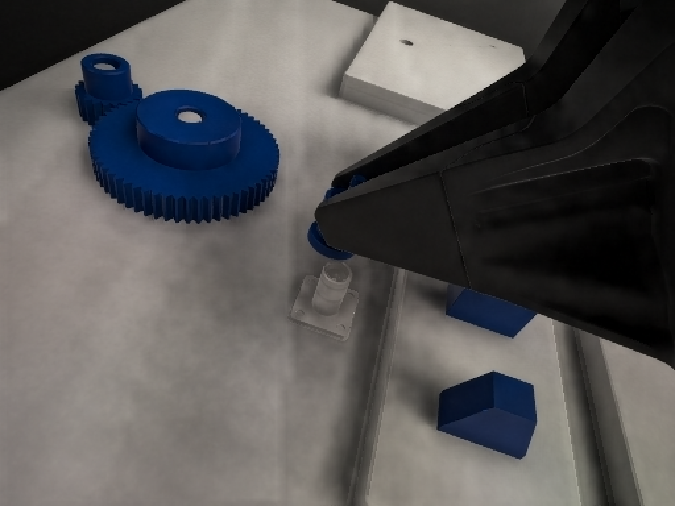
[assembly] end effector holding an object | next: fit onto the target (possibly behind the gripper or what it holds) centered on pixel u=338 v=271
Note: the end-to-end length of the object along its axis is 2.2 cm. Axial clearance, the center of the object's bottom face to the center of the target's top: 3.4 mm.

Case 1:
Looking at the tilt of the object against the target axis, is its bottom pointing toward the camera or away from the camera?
Toward
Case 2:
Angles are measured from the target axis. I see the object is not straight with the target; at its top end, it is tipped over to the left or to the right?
It is tipped to the right.
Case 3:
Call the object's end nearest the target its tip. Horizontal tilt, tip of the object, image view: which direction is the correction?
Right
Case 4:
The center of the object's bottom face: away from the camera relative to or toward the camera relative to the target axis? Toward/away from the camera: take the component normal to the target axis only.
Away
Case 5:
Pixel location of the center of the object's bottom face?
(331, 243)
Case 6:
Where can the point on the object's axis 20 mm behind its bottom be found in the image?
(357, 183)
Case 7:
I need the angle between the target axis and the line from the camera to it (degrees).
43 degrees
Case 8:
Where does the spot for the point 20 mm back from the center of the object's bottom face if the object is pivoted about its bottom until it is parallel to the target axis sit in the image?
(350, 186)
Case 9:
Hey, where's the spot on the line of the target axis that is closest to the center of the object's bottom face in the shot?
(341, 263)
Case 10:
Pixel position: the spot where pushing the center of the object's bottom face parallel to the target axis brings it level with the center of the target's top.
(329, 251)
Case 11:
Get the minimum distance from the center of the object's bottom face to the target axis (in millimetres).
7.4 mm
